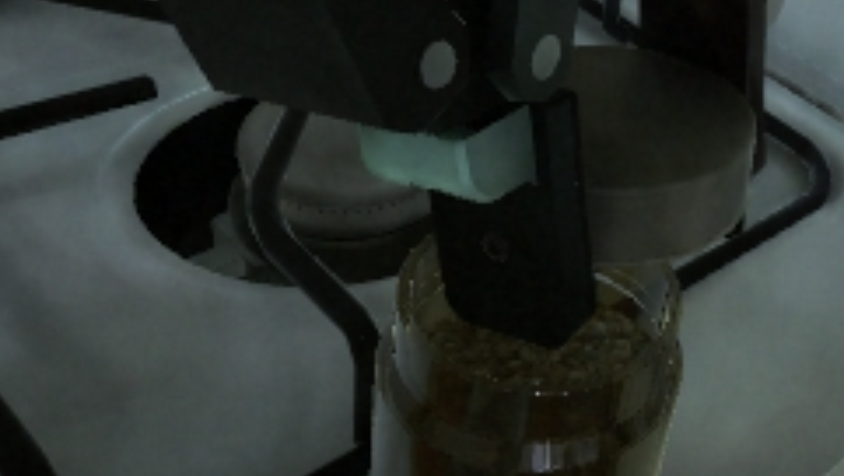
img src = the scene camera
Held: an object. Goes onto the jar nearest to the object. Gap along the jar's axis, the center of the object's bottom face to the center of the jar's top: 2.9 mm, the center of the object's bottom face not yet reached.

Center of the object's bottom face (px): (607, 181)
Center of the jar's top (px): (545, 287)
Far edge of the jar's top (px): (560, 201)
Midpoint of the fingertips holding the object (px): (627, 249)
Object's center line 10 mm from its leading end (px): (611, 127)
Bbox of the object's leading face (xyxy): [456, 110, 749, 270]
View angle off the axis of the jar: 48°
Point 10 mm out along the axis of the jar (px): (552, 233)
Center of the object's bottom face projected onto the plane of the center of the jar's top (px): (604, 196)

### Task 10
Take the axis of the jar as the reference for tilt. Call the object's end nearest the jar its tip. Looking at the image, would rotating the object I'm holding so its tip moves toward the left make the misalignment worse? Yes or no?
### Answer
No

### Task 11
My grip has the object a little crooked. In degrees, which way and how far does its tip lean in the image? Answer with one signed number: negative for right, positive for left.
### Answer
-5°

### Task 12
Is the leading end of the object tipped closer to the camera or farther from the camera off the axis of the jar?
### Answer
Closer

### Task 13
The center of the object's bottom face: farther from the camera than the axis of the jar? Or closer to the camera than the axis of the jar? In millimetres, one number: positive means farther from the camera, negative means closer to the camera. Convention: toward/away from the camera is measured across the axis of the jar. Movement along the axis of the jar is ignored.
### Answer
22.6

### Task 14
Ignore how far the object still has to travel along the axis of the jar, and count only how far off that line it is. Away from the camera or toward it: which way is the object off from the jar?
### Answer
away
